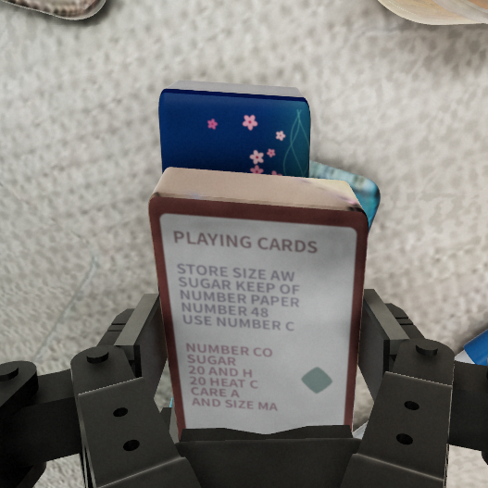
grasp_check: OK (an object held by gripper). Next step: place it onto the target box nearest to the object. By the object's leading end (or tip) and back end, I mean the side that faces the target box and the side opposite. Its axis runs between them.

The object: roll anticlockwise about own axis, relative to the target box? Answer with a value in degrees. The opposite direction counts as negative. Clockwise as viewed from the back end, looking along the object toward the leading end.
+1
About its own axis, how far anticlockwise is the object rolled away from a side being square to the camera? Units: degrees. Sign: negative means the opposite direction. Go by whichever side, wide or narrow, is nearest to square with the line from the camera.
-1
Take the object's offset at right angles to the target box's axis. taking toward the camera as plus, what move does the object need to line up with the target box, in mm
-5 mm
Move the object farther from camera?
Yes
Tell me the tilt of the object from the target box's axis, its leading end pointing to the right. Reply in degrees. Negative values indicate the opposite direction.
-1
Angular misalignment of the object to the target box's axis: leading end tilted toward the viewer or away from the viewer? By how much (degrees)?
2 degrees toward
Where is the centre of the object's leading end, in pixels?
(258, 324)
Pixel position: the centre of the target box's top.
(236, 312)
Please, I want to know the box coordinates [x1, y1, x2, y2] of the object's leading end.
[161, 167, 355, 445]
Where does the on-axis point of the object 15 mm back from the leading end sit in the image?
(259, 353)
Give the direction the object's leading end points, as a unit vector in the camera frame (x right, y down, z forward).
[-0.01, -0.37, 0.93]
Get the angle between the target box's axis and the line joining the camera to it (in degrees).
34
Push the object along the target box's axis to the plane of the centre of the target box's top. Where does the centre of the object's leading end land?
(259, 302)
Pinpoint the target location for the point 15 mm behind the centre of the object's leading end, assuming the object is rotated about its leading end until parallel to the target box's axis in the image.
(258, 351)
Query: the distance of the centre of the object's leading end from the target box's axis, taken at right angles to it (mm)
10
